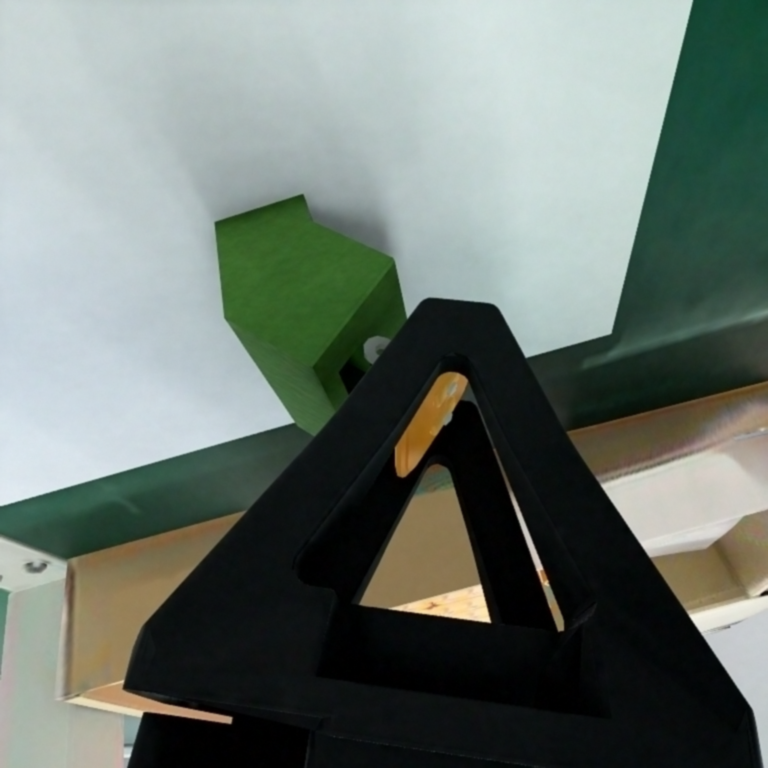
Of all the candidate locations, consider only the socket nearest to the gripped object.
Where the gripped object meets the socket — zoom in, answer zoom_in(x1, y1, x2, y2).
zoom_in(250, 260, 470, 480)
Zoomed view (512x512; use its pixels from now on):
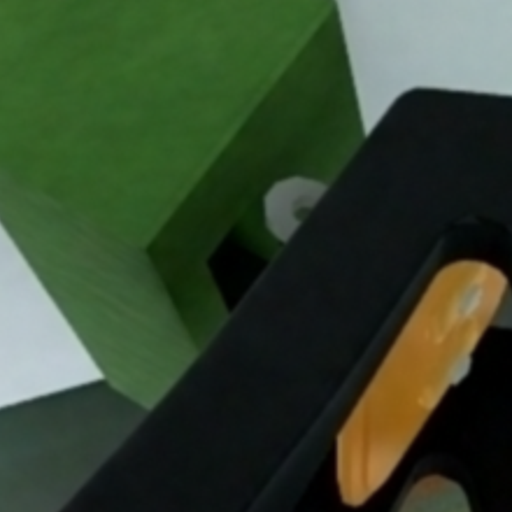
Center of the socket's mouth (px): (250, 267)
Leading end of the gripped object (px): (272, 234)
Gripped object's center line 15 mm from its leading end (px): (412, 308)
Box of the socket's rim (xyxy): [206, 189, 290, 339]
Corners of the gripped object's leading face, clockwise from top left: (285, 169), (290, 255), (261, 294), (253, 210)
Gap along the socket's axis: 4.8 mm
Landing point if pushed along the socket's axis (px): (231, 211)
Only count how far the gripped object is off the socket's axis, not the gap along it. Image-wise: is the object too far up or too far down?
Too far up
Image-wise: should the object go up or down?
Down
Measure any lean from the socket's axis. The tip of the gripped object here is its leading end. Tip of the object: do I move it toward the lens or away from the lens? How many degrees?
Away from the lens, 4°
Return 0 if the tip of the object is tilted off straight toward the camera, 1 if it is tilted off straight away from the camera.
0
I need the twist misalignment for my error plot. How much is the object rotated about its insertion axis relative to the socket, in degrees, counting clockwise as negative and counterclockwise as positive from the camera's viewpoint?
-8°
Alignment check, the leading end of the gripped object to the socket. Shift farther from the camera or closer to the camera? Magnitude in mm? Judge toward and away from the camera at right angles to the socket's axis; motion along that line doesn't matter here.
9.9 mm farther
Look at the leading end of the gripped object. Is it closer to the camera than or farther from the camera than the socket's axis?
Closer
